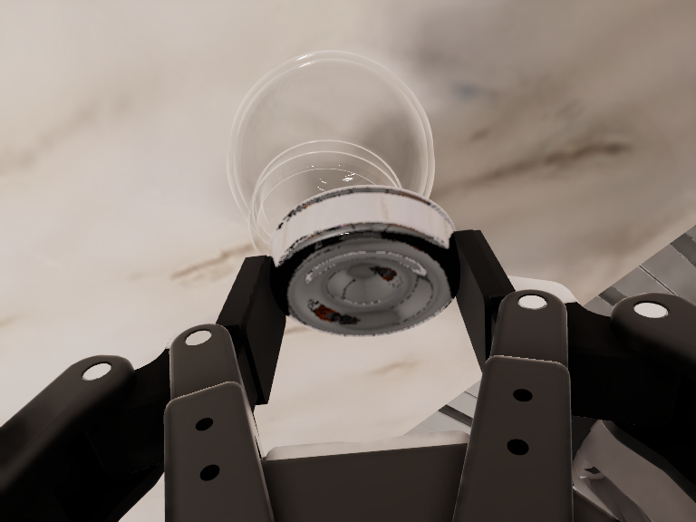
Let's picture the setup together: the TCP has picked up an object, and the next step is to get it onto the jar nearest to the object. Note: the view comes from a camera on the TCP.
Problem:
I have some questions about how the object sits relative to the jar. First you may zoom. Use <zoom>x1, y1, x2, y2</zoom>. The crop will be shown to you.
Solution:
<zoom>130, 20, 550, 440</zoom>
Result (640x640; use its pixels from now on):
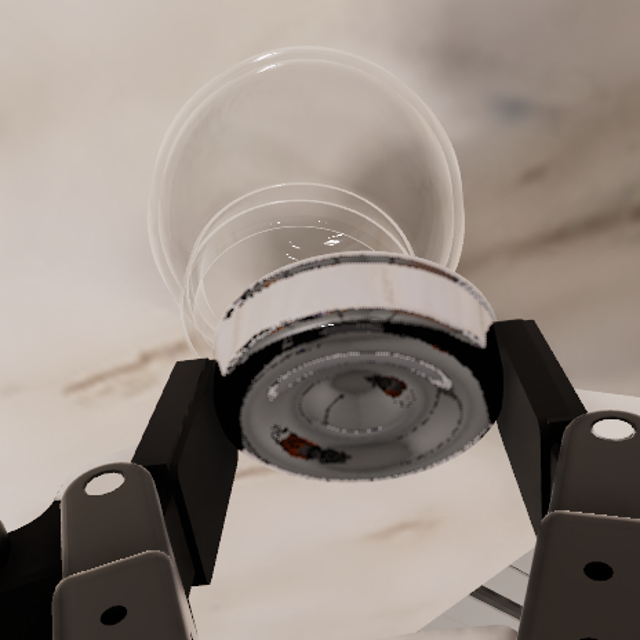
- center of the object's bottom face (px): (355, 352)
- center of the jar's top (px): (301, 326)
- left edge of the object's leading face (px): (213, 355)
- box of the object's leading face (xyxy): [213, 248, 497, 429]
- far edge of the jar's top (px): (303, 418)
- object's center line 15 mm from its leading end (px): (360, 419)
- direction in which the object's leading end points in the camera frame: [-0.04, -0.79, 0.61]
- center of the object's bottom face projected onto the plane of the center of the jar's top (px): (354, 323)
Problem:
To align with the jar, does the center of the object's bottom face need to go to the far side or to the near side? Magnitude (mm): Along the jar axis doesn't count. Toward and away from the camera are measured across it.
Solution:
far side, 0.9 mm
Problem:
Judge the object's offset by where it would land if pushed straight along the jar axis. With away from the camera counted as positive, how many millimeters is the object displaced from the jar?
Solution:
-0.9 mm
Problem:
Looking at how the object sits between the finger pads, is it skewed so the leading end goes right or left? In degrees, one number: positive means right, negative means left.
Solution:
+0.6
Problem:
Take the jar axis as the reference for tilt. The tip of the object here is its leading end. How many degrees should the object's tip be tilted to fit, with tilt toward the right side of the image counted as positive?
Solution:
2.1°
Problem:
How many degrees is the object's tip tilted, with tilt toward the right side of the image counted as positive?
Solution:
-2.1°
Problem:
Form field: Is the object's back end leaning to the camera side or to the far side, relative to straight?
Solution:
The back end leans 14.9° to the far side.
